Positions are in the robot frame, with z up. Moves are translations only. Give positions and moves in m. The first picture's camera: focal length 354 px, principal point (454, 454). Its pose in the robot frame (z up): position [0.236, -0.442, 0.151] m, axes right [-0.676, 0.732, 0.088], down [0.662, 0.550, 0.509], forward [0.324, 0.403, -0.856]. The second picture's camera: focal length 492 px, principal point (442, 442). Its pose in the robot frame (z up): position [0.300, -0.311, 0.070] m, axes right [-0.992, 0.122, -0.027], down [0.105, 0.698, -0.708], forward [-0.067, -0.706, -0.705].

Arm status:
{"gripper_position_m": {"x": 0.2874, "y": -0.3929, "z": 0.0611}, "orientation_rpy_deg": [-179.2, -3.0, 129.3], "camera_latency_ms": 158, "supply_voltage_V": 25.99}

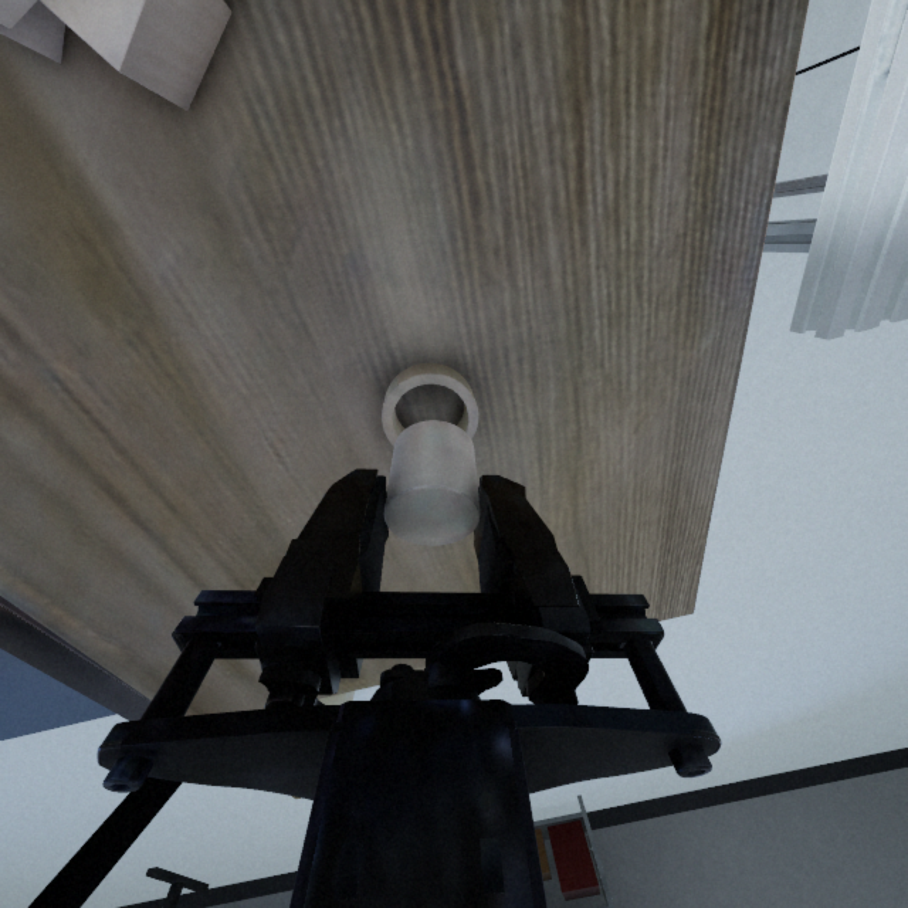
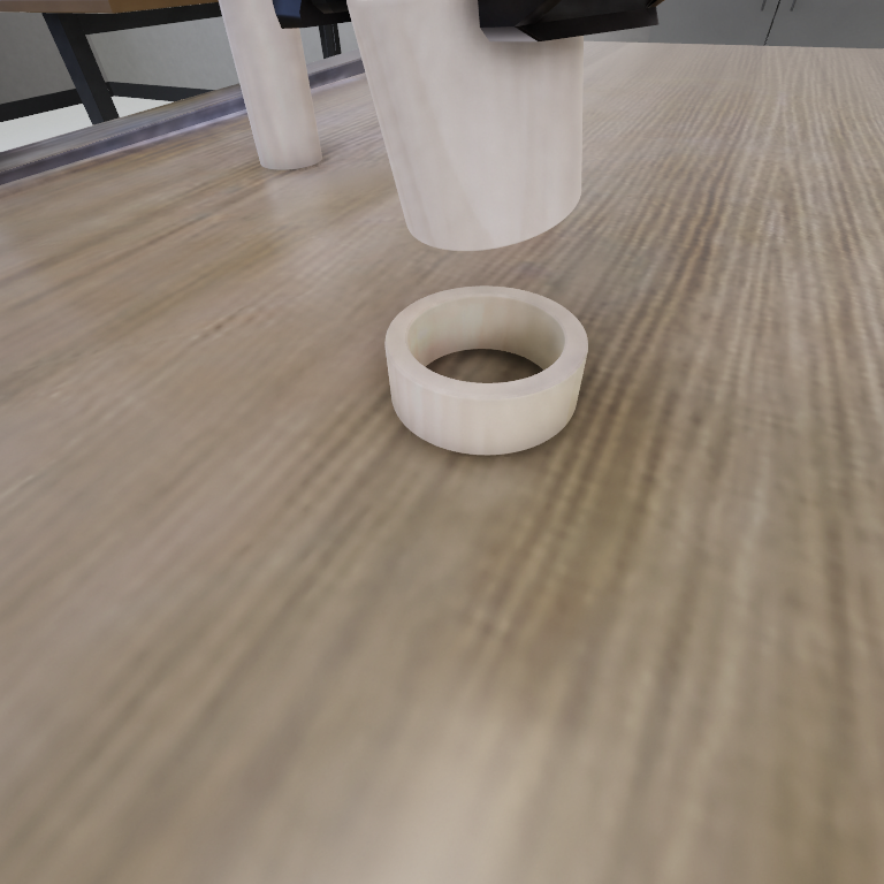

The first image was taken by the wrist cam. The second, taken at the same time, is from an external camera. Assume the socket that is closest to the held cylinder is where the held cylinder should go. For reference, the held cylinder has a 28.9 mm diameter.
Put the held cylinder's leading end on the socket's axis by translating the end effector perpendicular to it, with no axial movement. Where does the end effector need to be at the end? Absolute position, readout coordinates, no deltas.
{"x": 0.2873, "y": -0.3935, "z": 0.0611}
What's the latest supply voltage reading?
25.99 V
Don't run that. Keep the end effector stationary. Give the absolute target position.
{"x": 0.2874, "y": -0.3929, "z": 0.0611}
